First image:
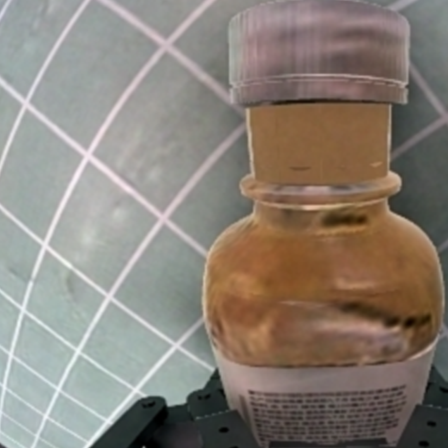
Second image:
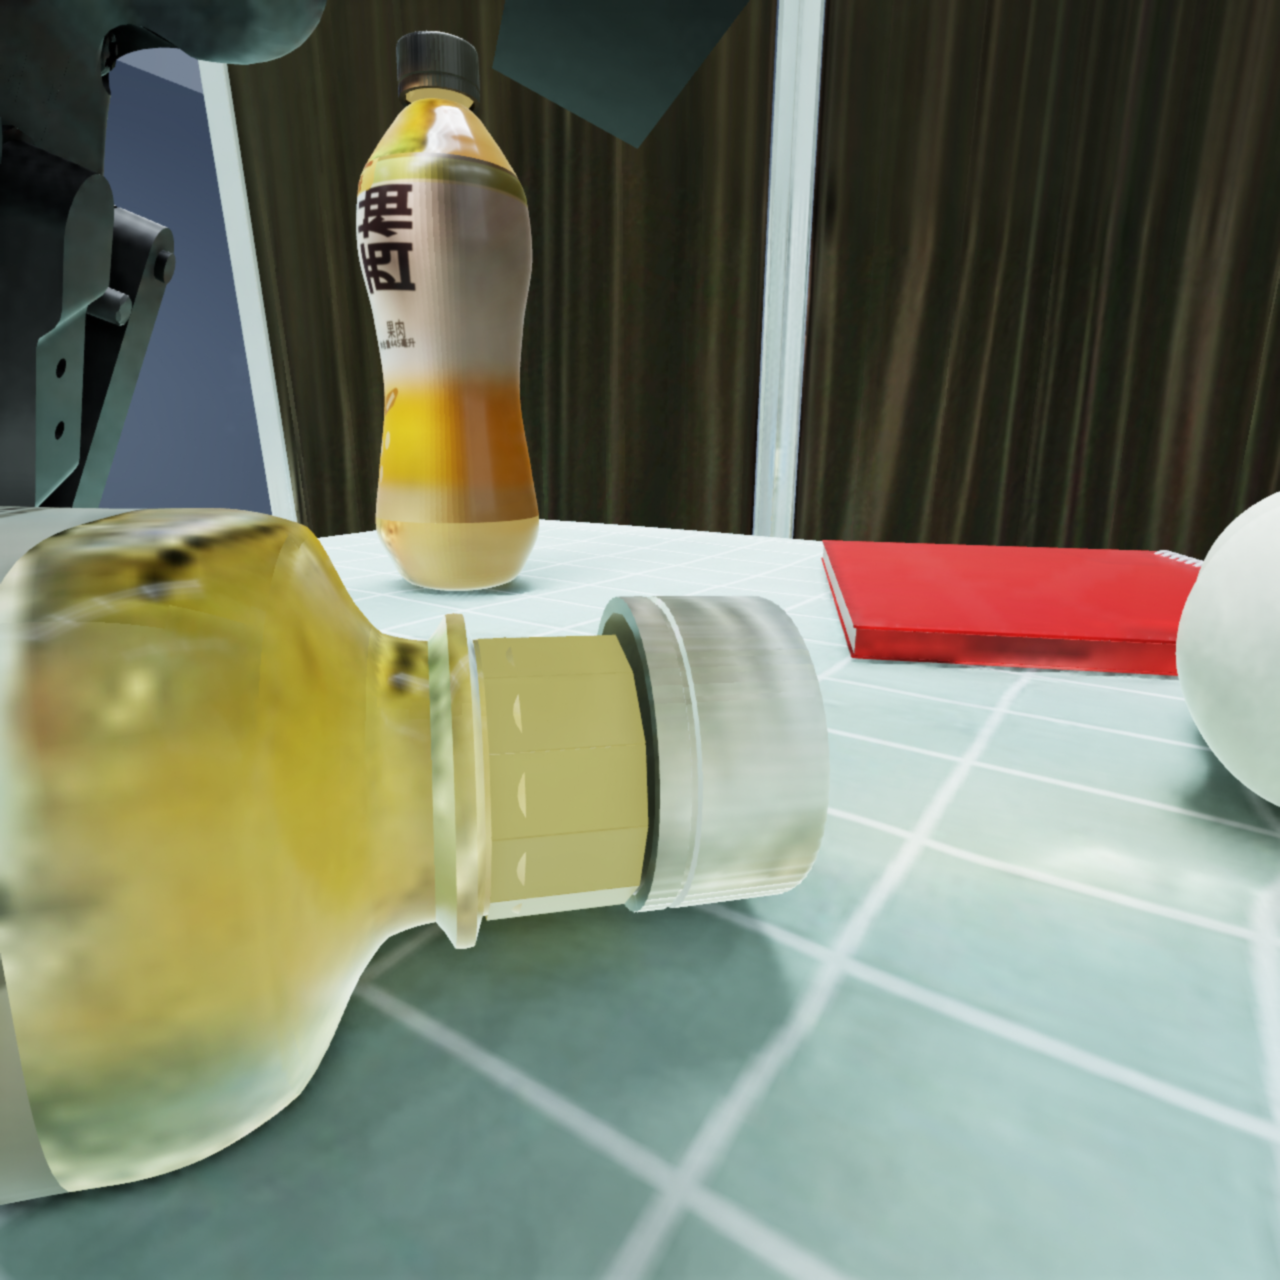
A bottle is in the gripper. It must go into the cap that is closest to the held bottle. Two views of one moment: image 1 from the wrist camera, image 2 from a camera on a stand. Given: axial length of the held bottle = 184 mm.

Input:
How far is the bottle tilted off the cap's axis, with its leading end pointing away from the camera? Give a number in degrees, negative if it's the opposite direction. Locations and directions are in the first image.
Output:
0
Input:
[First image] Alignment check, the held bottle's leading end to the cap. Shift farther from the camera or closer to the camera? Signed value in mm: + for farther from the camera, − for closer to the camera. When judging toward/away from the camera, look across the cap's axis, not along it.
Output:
-1.9
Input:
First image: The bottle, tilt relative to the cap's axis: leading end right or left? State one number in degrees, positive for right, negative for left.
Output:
-1
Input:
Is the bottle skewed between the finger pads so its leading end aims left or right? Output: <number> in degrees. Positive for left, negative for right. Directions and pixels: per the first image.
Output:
0
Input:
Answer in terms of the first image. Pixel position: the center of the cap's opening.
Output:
[318, 99]
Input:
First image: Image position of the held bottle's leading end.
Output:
[318, 102]
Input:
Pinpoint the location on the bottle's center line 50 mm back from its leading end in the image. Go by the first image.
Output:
[322, 277]
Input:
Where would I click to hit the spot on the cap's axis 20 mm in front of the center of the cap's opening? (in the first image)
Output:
[318, 176]
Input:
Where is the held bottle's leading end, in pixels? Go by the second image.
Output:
[612, 764]
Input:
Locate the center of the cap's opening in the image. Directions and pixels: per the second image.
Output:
[619, 750]
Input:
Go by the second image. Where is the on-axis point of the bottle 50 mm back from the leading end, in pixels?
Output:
[199, 793]
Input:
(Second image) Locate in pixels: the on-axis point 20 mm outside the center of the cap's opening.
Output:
[466, 760]
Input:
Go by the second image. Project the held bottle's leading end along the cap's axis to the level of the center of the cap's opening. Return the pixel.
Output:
[618, 763]
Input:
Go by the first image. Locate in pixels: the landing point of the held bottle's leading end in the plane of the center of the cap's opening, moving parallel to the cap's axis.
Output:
[318, 99]
